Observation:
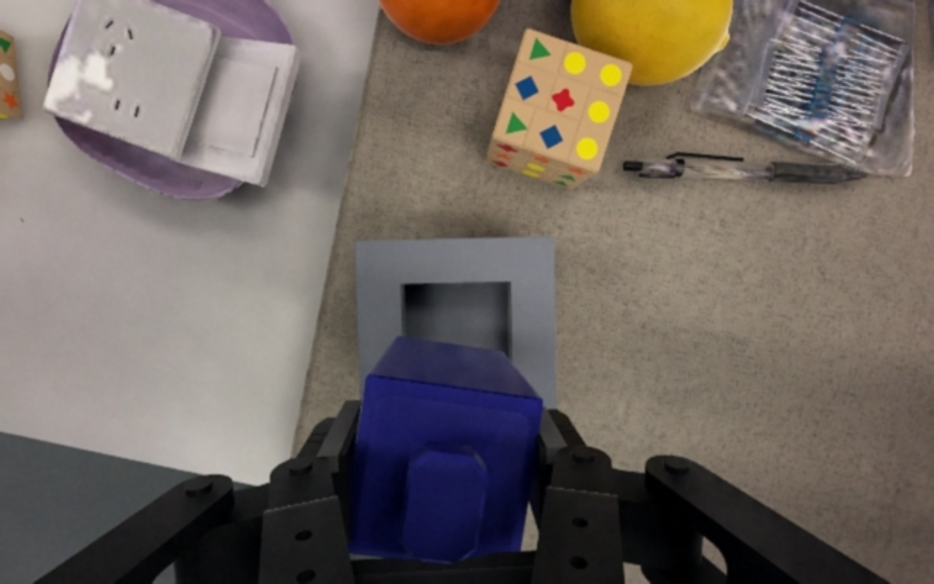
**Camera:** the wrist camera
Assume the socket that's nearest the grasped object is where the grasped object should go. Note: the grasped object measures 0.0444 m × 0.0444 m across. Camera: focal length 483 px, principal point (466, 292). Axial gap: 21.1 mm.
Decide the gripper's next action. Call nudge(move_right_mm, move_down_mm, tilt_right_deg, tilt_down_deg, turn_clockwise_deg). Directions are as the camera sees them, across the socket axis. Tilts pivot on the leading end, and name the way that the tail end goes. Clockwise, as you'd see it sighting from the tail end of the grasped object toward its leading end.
nudge(6.1, -21.1, -2, 1, -10)
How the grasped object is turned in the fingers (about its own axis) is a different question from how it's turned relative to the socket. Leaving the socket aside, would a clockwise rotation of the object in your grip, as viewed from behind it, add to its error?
Yes
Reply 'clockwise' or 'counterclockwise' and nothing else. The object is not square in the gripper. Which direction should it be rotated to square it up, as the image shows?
counterclockwise
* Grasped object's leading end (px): (442, 397)
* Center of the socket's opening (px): (457, 337)
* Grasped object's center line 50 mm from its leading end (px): (442, 438)
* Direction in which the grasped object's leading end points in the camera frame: [-0.05, -0.03, 1.00]
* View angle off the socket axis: 9°
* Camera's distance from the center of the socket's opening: 21.6 cm
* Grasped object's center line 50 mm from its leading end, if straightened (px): (437, 442)
